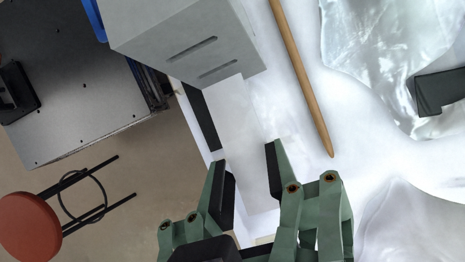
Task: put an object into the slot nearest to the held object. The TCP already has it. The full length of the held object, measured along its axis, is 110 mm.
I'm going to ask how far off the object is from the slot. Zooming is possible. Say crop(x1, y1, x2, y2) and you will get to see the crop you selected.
crop(60, 2, 320, 262)
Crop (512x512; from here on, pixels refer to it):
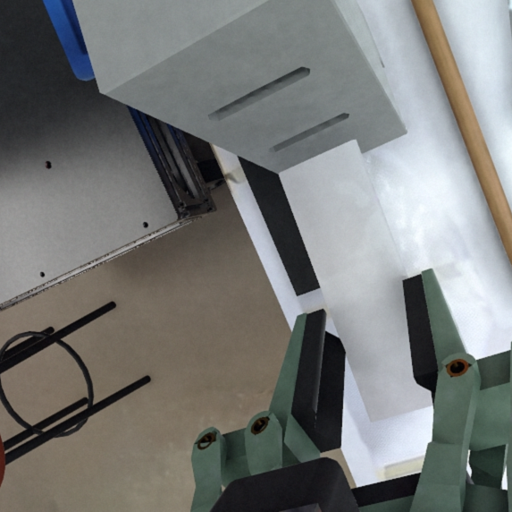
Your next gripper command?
Swing the object's tail end 5 degrees toward the viewer, pivoting on its leading end. Shift the object 1 mm away from the viewer. Then slide it straight in.
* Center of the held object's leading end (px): (316, 157)
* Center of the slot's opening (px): (307, 133)
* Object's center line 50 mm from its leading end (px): (358, 271)
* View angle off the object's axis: 76 degrees
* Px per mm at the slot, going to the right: 2.4
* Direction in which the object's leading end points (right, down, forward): [-0.35, -0.94, 0.04]
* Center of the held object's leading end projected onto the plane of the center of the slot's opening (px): (307, 132)
